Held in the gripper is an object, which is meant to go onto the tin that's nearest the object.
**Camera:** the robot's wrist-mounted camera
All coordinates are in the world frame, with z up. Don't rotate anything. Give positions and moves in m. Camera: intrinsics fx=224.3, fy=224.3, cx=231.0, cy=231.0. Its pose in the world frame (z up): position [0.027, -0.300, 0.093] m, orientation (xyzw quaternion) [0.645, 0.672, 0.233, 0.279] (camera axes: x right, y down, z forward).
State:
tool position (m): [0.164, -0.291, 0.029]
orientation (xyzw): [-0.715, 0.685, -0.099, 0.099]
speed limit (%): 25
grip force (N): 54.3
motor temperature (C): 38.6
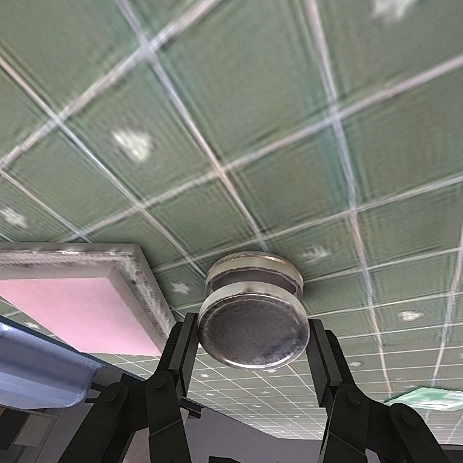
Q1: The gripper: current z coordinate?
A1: 0.029

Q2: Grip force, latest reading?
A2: 54.3 N

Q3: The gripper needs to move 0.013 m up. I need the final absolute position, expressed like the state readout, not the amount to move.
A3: [0.164, -0.291, 0.042]
